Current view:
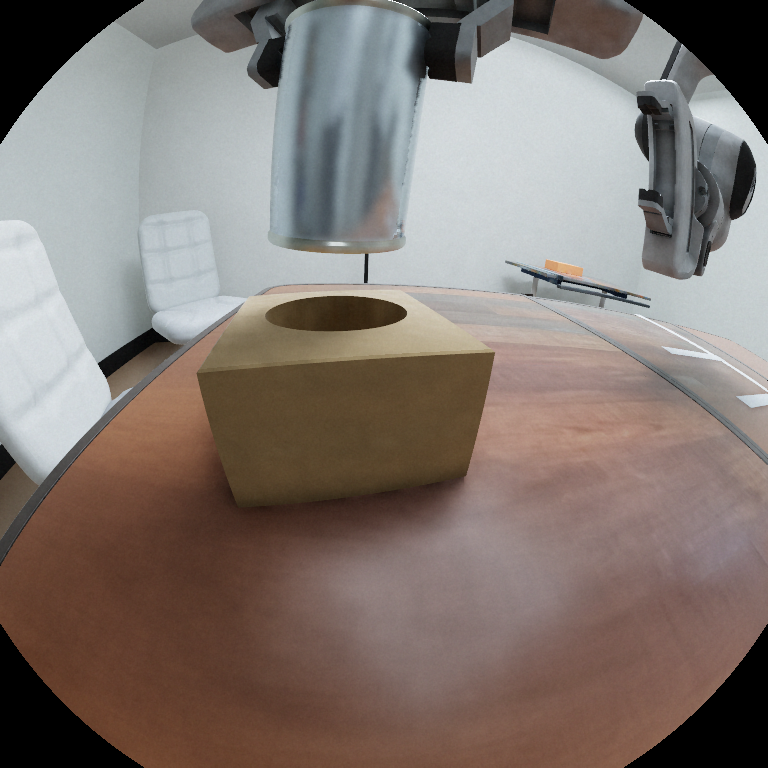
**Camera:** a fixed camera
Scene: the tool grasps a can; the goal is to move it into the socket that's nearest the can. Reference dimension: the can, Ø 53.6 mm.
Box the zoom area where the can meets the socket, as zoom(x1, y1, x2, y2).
zoom(100, 0, 540, 440)
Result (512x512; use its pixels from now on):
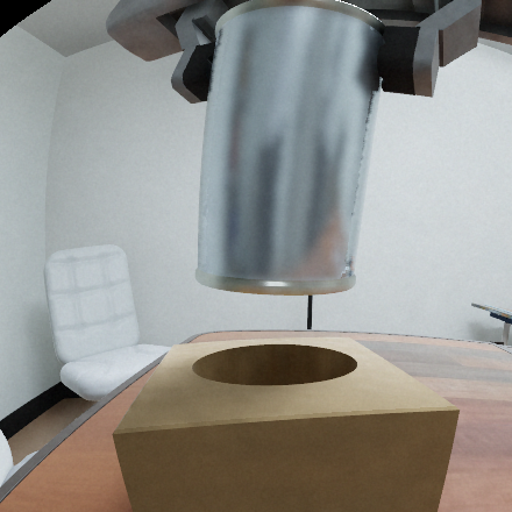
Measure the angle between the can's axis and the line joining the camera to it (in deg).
79°
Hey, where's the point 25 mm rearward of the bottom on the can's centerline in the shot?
(281, 204)
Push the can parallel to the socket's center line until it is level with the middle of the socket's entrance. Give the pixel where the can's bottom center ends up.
(275, 360)
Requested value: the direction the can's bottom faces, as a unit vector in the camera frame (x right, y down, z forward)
[-0.11, 0.79, 0.61]
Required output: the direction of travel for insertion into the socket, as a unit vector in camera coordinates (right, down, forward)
[-0.04, 0.89, 0.46]
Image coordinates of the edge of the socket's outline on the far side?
(274, 344)
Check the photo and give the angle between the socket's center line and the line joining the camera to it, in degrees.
76°
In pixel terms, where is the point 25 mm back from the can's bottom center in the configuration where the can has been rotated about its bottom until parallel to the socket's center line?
(277, 205)
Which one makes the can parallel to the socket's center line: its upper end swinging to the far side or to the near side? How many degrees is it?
far side, 11°
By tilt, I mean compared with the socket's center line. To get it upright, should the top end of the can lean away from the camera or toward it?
away
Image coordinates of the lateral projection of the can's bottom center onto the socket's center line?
(275, 276)
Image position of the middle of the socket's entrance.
(274, 360)
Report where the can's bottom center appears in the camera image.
(275, 276)
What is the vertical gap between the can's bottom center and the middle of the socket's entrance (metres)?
0.0296 m
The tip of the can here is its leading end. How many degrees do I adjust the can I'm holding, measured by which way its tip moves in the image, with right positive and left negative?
3°
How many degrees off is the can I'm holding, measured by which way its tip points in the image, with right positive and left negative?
-3°
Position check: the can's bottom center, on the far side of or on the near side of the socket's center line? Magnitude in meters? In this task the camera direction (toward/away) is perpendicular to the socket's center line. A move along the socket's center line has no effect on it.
0.0000 m
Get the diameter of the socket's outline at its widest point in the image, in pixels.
165 px
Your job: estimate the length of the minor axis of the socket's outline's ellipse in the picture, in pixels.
41 px
